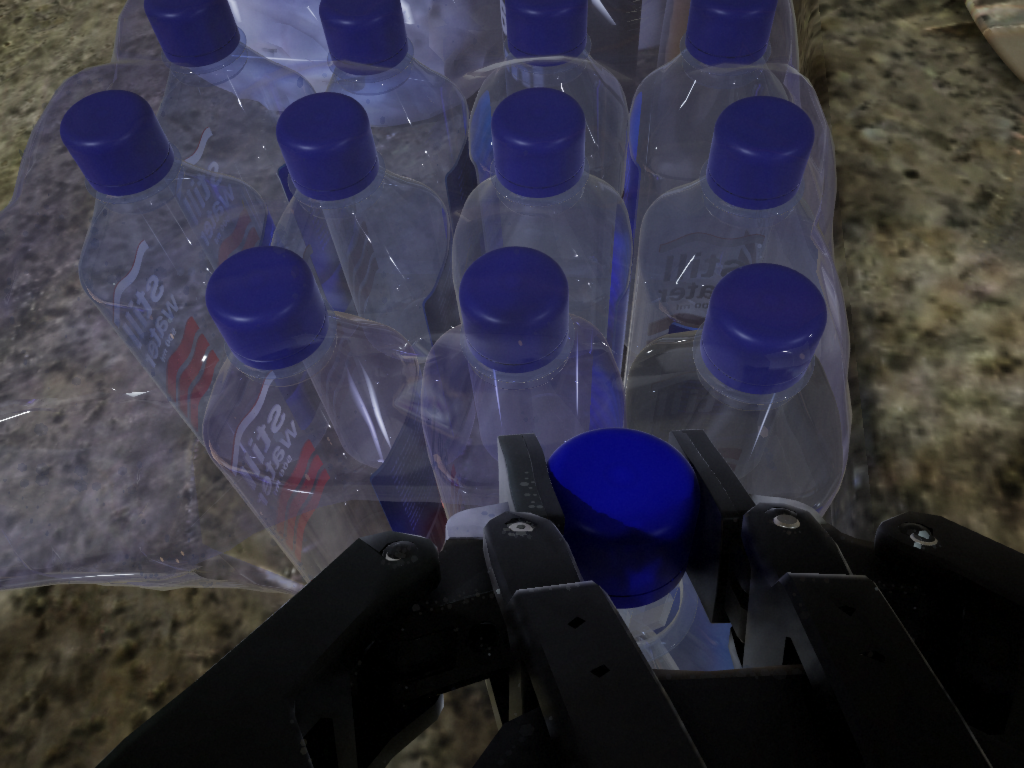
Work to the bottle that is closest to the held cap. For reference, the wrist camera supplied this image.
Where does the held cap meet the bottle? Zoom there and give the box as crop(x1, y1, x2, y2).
crop(440, 410, 740, 710)
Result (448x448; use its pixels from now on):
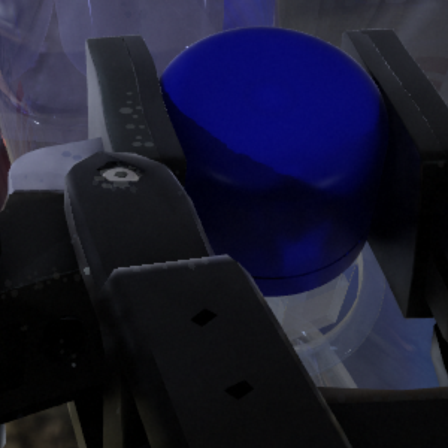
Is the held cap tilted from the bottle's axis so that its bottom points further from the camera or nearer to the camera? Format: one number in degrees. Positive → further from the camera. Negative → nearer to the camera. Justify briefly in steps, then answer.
Bottom at [258, 203]
20 mm back along its center line: [270, 99]
If it were straight, that would be at [267, 139]
The difference has a component of 42.8 px further from the camera
At about 7.56 px/mm, that's 42.8 / 7.56 = 5.7 mm
Its back end leans asin(5.7 / 20) = 17° that way, so its bottom points nearer to the camera
Final answer: -17
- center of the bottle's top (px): [281, 221]
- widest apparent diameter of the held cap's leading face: 224 px
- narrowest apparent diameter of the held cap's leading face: 176 px
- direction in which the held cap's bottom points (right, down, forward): [0.01, 0.76, 0.65]
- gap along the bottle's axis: 5.7 mm
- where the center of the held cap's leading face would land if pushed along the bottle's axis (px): [256, 219]
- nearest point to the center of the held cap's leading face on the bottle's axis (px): [283, 205]
